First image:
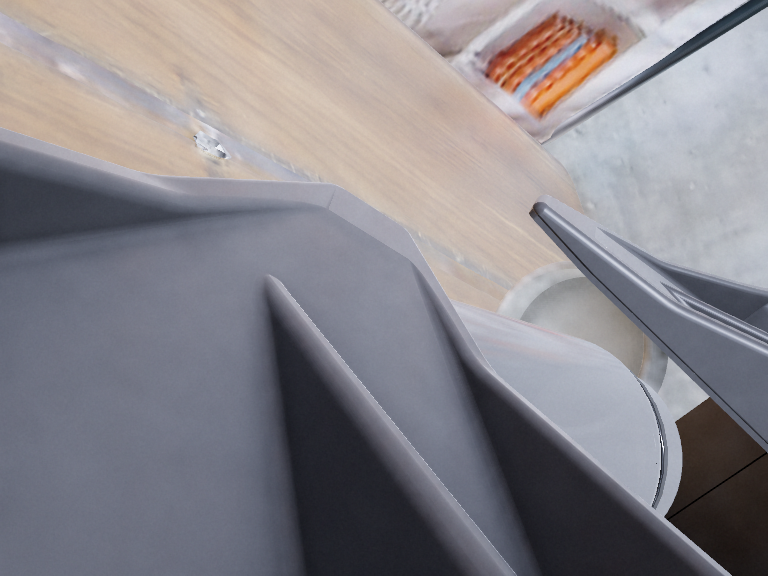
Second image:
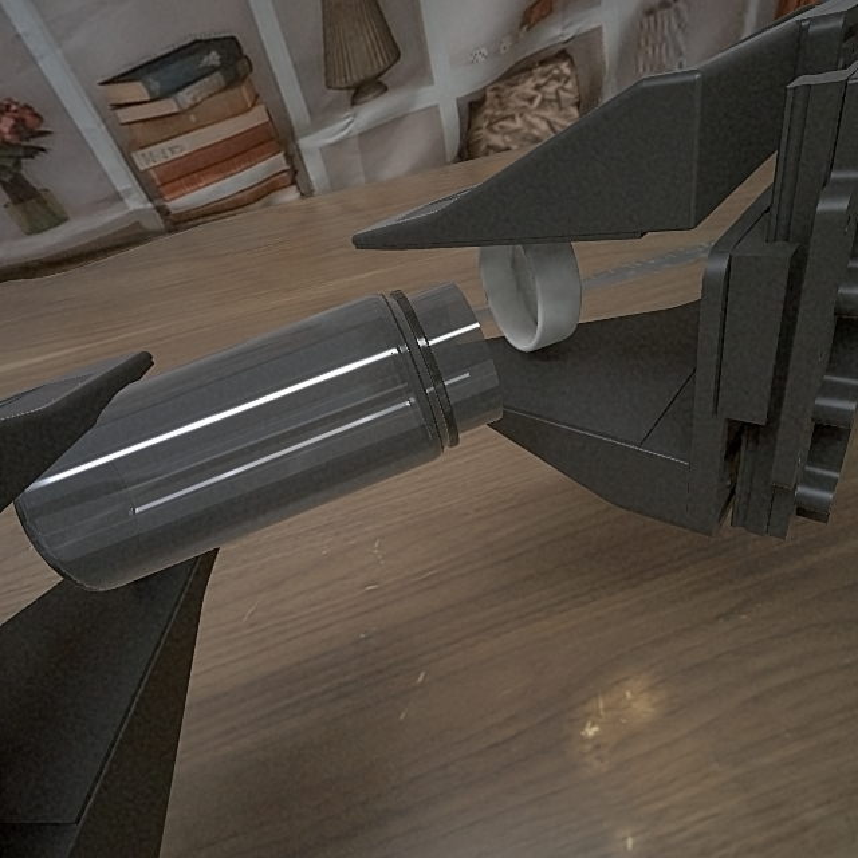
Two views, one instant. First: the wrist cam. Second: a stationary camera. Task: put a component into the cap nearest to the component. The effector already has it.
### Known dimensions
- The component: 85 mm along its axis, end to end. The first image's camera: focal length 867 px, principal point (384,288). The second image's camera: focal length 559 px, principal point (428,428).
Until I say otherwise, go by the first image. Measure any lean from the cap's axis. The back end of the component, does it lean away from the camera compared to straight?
Yes

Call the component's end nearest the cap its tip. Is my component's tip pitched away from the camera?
No.

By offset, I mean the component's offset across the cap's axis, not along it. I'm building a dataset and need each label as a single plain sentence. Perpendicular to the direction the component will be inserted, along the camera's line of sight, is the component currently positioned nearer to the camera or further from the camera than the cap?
It is positioned nearer to the camera.

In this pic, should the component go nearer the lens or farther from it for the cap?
Farther

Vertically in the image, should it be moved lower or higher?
Higher

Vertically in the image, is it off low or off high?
Low
